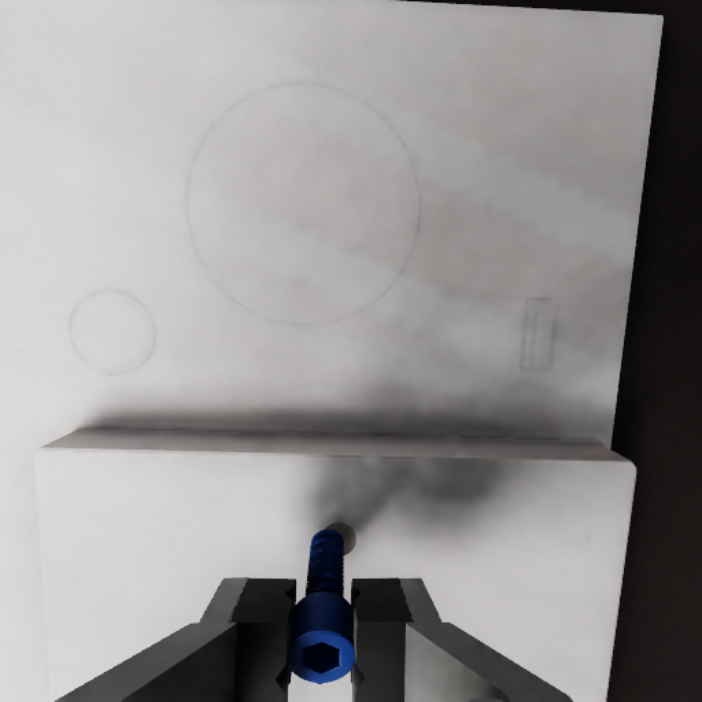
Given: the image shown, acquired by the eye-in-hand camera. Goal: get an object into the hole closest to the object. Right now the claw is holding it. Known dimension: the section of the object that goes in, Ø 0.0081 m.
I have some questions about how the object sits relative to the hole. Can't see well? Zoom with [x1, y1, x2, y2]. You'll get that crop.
[240, 480, 430, 670]
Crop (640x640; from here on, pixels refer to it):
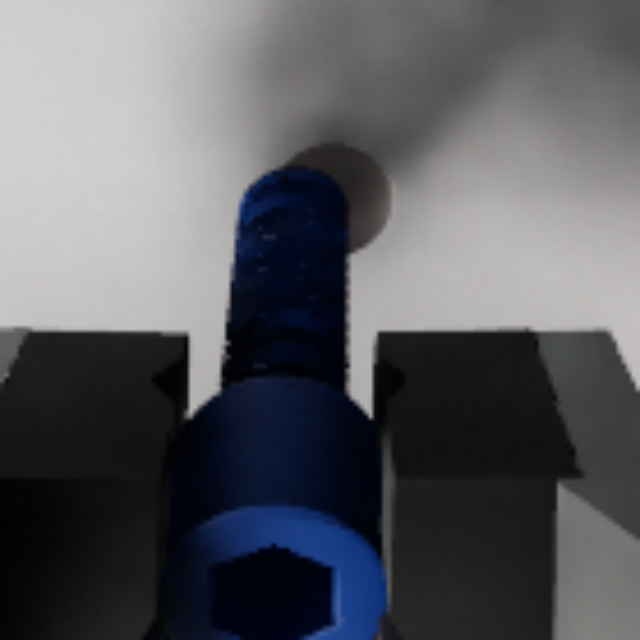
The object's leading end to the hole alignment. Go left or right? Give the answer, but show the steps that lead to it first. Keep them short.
Leading end at [293, 207], hole at [331, 201]
Gap along the axis ≈ 1.0 mm
Pushed straight in, it lands at [294, 198]
Its miss has a component of 37.7 px left
Scale that way ≈ 13.21 px/mm
Offset = 37.7 / 13.21 = 2.9 mm
So: right
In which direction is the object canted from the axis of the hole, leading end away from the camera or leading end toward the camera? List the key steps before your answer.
Leading end at [293, 207]
20 mm back along its center line: [280, 454]
If it were straight, that would be at [280, 417]
The difference has a component of 39.4 px away from the camera
At about 15.28 px/mm, that's 39.4 / 15.28 = 2.6 mm
Its tail end leans asin(2.6 / 20) = 7° that way, so its leading end points toward the camera
So: toward
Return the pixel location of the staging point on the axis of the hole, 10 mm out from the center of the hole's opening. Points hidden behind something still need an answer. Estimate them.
[330, 292]
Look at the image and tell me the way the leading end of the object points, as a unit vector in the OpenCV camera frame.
[-0.02, -0.25, 0.97]
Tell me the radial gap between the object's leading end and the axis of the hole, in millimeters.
2.9 mm
